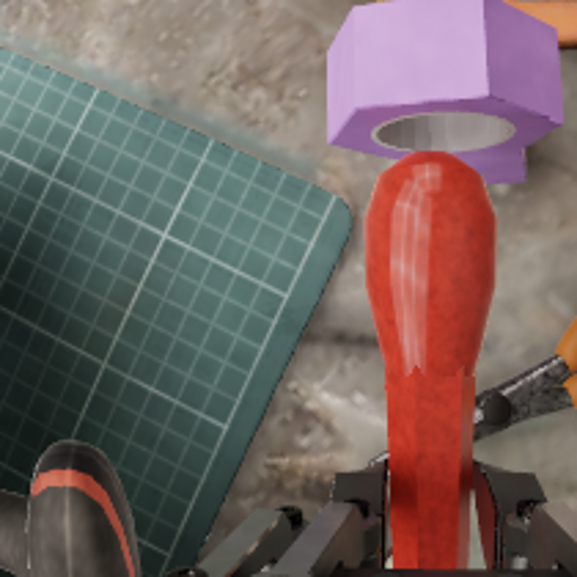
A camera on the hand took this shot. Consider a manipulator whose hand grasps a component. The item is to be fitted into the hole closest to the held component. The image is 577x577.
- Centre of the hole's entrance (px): [443, 133]
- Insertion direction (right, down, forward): [-0.03, -1.00, 0.05]
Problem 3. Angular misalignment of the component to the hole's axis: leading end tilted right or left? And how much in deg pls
Right, 2°
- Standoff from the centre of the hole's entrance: 13.6 mm
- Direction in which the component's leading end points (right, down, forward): [0.00, -1.00, 0.04]
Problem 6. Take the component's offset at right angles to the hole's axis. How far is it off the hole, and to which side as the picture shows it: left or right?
3.9 mm to the left
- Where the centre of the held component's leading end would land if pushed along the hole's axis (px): [428, 108]
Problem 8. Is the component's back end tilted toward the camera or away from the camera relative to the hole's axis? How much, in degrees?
Away, 1°
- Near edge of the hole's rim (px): [442, 113]
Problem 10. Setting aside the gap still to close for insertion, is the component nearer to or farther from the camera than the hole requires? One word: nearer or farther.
nearer
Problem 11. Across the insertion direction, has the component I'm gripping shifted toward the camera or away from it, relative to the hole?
It has shifted toward the camera.
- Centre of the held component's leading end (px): [430, 157]
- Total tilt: 2°
